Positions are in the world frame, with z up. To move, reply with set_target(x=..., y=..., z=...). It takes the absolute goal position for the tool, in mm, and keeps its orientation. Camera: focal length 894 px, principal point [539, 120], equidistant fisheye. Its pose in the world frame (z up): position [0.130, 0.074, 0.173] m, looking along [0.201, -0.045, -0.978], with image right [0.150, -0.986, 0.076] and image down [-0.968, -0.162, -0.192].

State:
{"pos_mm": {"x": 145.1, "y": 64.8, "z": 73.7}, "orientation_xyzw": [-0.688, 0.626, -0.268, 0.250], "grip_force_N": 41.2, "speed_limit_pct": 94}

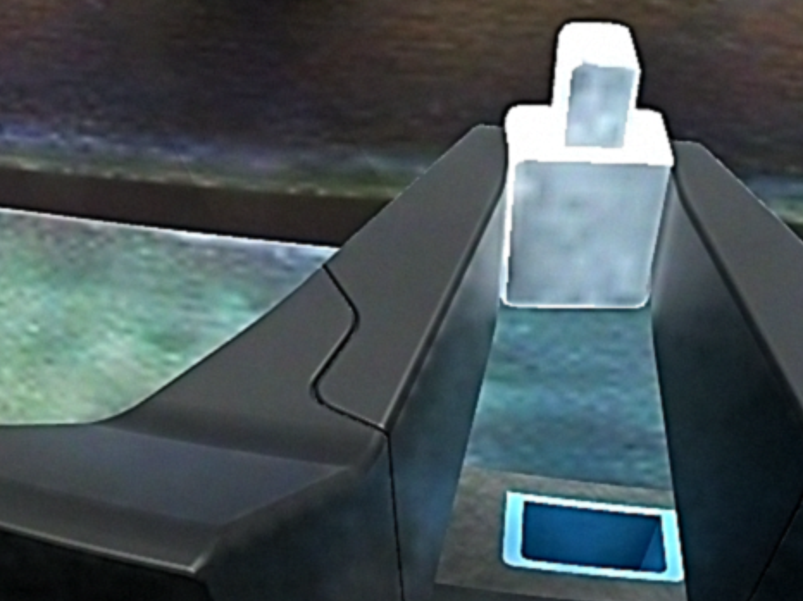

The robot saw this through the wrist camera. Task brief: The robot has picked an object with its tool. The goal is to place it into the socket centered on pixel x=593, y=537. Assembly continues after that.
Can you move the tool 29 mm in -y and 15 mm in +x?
set_target(x=160.1, y=35.8, z=73.7)

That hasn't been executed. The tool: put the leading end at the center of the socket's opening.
set_target(x=113.6, y=56.5, z=68.0)
